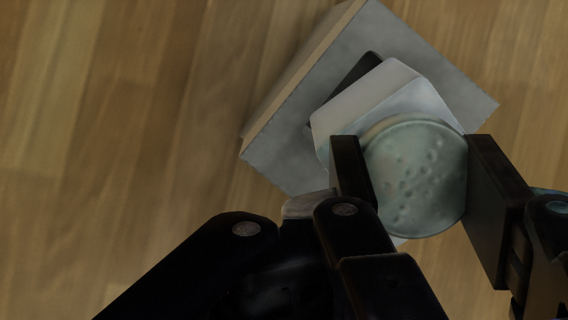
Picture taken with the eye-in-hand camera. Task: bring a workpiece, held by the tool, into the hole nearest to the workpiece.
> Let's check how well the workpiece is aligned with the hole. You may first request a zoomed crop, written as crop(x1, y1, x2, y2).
crop(270, 0, 550, 280)
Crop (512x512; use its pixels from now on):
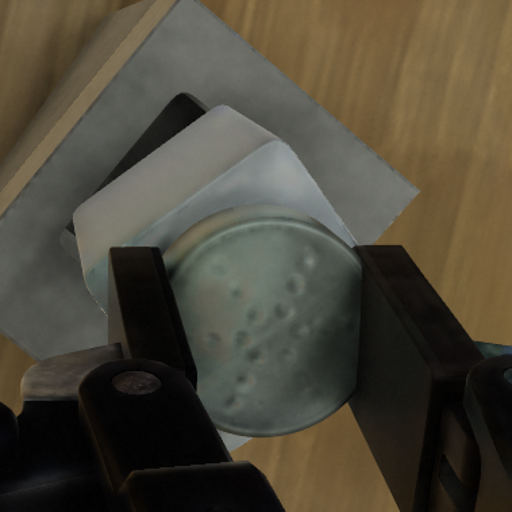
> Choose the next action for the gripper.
Roll the workpiece 14° anticlockwise, as seen from its rear end. Then slide it straight in.
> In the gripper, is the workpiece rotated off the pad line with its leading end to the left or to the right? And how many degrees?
0°
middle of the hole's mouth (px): (194, 228)
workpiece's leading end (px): (200, 233)
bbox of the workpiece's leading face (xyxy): [66, 97, 333, 362]
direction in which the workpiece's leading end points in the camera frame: [0.00, -0.24, 0.97]
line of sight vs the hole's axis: 12°
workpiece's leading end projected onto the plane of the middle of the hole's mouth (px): (194, 226)
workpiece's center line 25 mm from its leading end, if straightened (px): (220, 260)
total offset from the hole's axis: 0 mm
